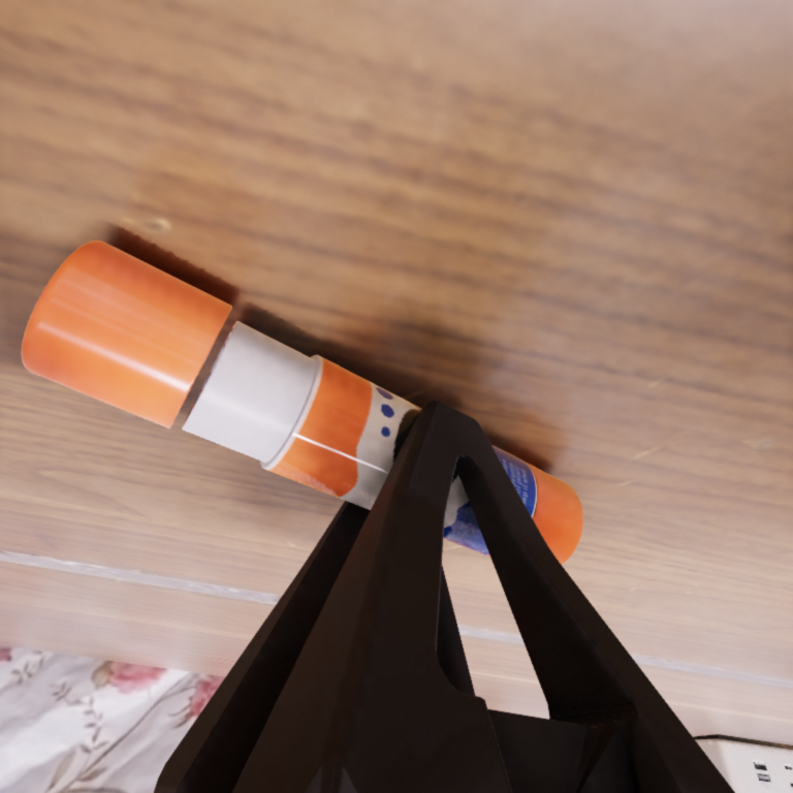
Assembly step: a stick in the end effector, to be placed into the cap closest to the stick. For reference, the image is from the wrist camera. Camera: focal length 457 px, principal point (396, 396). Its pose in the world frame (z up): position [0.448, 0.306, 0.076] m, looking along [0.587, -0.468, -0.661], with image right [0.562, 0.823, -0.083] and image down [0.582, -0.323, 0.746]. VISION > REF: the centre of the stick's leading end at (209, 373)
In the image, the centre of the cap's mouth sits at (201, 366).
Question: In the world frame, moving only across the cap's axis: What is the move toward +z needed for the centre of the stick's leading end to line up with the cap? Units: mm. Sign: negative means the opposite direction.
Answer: -0.8
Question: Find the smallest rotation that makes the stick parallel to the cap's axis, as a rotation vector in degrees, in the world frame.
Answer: [0, 0, 0]
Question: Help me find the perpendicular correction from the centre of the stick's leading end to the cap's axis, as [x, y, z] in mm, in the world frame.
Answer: [-0.1, 0.2, -0.8]
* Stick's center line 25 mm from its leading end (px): (319, 423)
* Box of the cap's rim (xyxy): [172, 310, 230, 423]
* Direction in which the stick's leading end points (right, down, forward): [-0.82, -0.42, -0.38]
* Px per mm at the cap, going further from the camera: 0.0
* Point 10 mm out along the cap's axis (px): (249, 387)
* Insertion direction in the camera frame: [-0.82, -0.42, -0.38]
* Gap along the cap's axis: 1.9 mm
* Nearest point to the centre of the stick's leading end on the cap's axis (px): (211, 370)
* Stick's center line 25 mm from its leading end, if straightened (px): (319, 423)
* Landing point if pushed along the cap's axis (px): (200, 369)
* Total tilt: 0°
